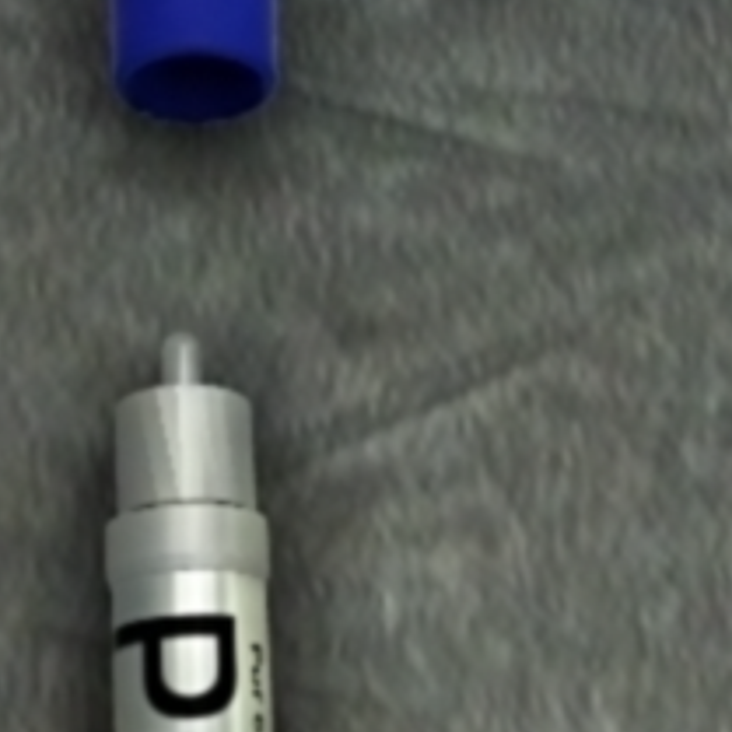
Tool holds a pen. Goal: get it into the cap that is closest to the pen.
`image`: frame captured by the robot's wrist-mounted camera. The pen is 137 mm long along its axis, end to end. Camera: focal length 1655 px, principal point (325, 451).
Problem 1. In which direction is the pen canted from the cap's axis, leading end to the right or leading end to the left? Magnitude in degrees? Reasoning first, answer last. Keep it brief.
Leading end at (180, 333)
30 mm back along its center line: (191, 638)
If it were straight, that would be at (186, 641)
The difference has a component of 4.5 px to the right
At about 10.97 px/mm, that's 4.5 / 10.97 = 0.4 mm
Its rear end leans asin(0.4 / 30) = 1° that way, so its leading end points to the left
Answer: 1° left
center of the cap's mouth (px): (195, 89)
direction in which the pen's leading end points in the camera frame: [-0.06, -0.95, 0.31]
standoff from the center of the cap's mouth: 26.0 mm
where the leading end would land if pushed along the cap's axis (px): (175, 89)
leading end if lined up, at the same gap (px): (201, 332)
